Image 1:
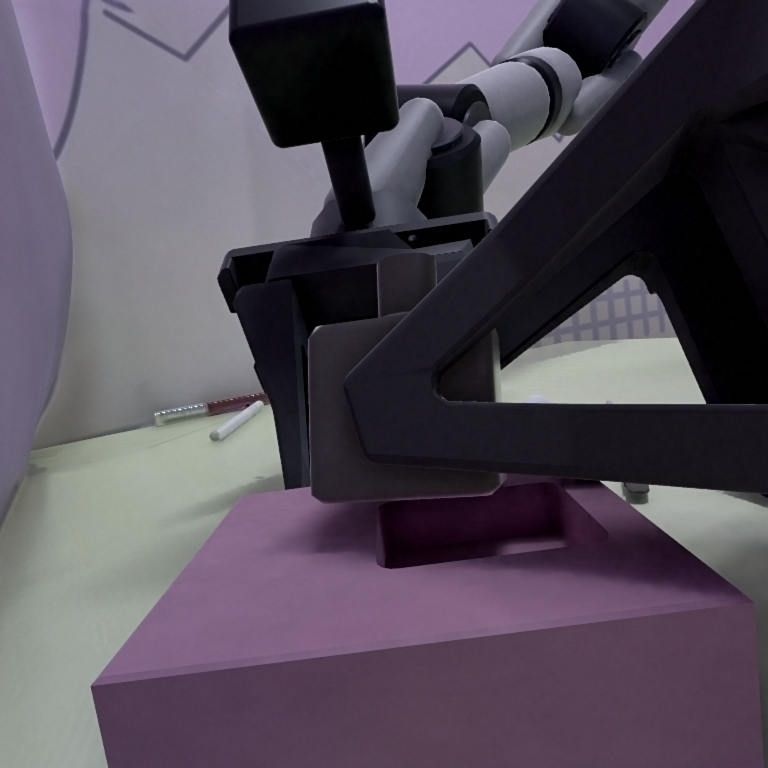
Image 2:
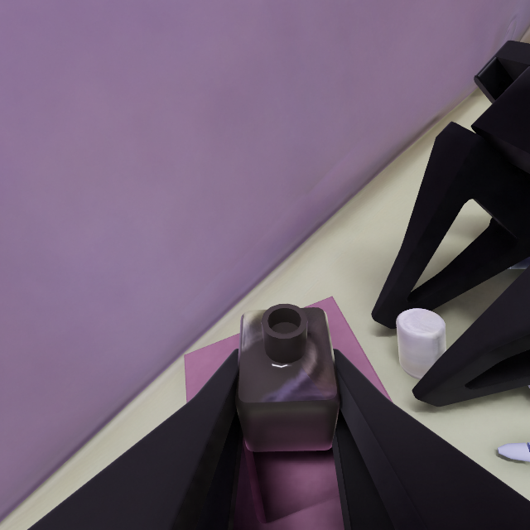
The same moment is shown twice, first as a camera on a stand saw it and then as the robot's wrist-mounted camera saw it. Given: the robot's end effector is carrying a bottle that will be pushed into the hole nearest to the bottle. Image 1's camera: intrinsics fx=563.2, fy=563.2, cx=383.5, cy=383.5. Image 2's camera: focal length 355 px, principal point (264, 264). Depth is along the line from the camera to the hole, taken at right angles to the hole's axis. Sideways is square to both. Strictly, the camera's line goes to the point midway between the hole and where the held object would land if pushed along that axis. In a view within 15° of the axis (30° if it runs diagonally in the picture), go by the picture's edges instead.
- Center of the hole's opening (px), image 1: (478, 519)
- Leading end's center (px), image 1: (416, 494)
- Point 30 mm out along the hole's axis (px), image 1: (458, 351)
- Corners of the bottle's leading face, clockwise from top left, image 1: (306, 505), (355, 494), (508, 486), (500, 495)
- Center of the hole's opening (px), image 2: (291, 442)
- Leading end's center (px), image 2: (287, 402)
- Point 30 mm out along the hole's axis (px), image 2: (262, 395)
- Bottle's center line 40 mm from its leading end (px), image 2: (288, 323)
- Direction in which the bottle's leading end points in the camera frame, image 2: [0.03, 0.76, 0.65]
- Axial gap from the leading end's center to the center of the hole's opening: 4.9 mm
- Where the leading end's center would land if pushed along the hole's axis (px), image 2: (291, 409)
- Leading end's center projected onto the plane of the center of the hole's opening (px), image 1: (419, 520)
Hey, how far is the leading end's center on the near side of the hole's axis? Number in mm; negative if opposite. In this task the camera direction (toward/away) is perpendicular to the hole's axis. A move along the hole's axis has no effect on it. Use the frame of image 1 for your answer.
-2.3
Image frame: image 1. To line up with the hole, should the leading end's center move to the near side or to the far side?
Near side
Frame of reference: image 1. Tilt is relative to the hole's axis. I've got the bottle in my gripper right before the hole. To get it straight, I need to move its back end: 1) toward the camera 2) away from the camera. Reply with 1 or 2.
1
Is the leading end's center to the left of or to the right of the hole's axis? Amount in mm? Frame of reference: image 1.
Left, 10.5 mm
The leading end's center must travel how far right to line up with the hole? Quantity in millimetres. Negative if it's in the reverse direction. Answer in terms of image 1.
10.5
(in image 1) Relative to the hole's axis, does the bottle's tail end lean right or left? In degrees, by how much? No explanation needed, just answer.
Right, 3°
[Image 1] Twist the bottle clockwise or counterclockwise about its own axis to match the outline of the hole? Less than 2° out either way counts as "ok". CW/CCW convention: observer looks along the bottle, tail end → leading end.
Counterclockwise
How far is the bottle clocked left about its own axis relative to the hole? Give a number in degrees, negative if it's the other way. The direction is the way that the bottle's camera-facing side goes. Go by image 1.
13
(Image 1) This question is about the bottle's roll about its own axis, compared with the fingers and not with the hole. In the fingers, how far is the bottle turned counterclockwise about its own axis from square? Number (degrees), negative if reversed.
1
